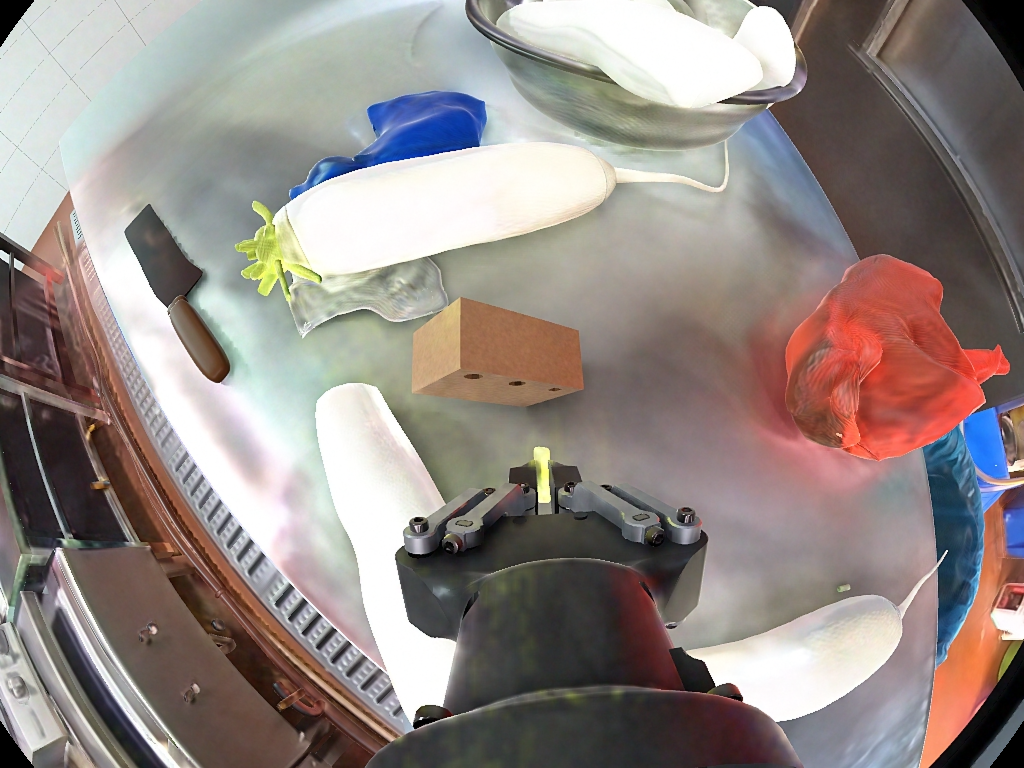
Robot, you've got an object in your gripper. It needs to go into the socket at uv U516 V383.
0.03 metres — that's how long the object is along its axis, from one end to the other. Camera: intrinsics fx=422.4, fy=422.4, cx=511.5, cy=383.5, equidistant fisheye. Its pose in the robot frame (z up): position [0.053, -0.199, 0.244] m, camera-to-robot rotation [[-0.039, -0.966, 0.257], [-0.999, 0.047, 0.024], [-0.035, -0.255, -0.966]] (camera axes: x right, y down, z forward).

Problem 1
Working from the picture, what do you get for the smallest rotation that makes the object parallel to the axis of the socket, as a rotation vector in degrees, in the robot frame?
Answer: [0, 12, 1]

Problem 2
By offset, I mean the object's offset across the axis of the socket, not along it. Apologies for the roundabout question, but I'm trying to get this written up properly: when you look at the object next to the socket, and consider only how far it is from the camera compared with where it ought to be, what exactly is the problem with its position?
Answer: It's too far from the camera

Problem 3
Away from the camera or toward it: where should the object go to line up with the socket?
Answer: Toward it

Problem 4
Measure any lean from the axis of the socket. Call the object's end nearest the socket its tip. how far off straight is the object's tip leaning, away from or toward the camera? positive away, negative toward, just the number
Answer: -12°

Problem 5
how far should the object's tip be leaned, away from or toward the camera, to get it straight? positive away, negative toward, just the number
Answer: +12°

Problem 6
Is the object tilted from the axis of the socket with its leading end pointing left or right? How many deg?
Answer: right, 1°

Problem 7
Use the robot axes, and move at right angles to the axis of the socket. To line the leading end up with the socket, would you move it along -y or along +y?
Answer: +y

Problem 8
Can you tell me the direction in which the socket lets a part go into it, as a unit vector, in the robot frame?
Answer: [1.00, 0.00, 0.00]

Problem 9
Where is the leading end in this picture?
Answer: (541, 447)

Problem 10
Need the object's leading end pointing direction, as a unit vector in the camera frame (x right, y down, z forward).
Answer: [-0.04, -1.00, 0.06]

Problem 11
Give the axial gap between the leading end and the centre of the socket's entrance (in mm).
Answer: 32.1 mm

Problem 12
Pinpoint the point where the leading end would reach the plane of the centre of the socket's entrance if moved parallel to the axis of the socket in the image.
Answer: (537, 389)
